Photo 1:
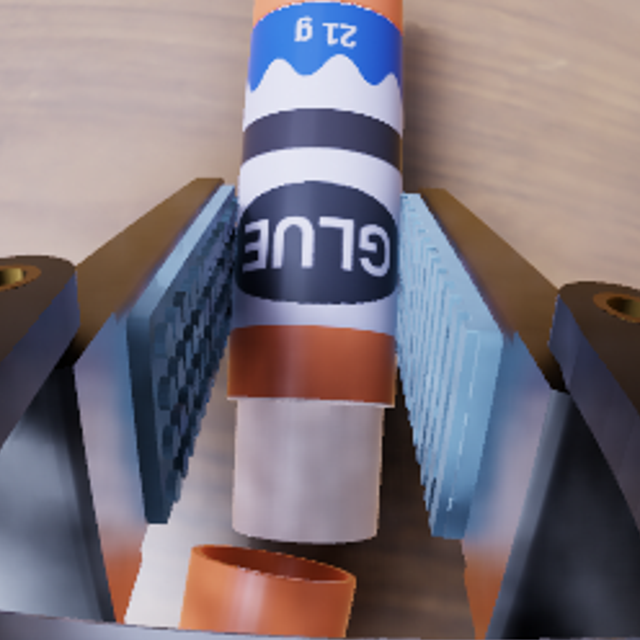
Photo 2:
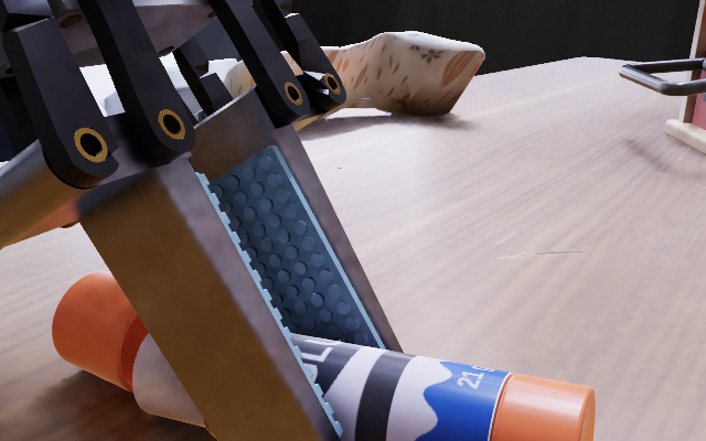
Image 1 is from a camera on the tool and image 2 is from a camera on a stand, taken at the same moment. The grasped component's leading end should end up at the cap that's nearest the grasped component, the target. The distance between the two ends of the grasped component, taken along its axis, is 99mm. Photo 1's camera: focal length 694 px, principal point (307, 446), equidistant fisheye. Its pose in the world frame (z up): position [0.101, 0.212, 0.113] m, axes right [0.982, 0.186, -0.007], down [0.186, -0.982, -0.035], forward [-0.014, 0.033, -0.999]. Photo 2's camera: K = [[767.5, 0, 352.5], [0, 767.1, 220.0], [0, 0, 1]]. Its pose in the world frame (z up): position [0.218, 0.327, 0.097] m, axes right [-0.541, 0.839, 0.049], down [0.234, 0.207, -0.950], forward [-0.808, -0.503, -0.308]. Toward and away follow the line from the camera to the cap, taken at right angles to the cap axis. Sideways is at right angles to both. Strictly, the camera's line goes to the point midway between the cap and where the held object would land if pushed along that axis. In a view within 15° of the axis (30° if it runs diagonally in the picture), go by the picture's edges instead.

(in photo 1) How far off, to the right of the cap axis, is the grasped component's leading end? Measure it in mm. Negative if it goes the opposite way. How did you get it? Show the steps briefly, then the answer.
Leading end at (304, 529), cap at (274, 562)
Gap along the axis ≈ 5.8 mm
Pushed straight in, it lands at (297, 565)
Its miss has a component of 23.7 px to the right
Scale that way ≈ 6.38 px/mm
Offset = 23.7 / 6.38 = 3.7 mm
Final answer: 3.7
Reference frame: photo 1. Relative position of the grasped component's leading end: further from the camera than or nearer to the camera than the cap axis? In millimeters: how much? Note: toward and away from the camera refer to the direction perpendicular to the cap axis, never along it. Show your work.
Photo 1: leading end at (304, 529), cap at (274, 562)
Photo 2: leading end at (163, 366), cap at (157, 343)
Let g be the gap along the axis, d the offset away from photo 1's camera, and s the offset to the right in photo 1
s ≈ 3.7 mm
In photo 1 it looks 6.1 mm out along the axis: 0.99 g + 0.14 d = 6.1
In photo 2 it looks 4.3 mm across the axis (down is positive): 0.79 d + 0.61 s = 4.3
Solving: g = 5.8 mm, d = 2.6 mm
Final answer: further, 2.6 mm
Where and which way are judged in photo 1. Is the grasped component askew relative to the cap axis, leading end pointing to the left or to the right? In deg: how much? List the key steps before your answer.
Leading end at (304, 529)
50 mm back along its center line: (319, 217)
If it were straight, that would be at (361, 229)
The difference has a component of 43.1 px to the left
At about 6.14 px/mm, that's 43.1 / 6.14 = 7.0 mm
Its rear end leans asin(7.0 / 50) = 8° that way, so its leading end points to the right
Final answer: right, 8°
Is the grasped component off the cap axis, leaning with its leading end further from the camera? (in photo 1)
yes
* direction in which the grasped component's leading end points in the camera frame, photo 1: [-0.05, 1.00, 0.05]
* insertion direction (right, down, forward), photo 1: [-0.19, 0.98, -0.03]
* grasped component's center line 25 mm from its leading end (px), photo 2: (252, 385)
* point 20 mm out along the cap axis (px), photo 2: (218, 368)
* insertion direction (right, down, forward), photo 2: [-0.84, -0.21, 0.50]
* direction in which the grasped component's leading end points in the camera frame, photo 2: [-0.91, -0.10, 0.41]
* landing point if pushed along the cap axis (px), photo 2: (147, 359)
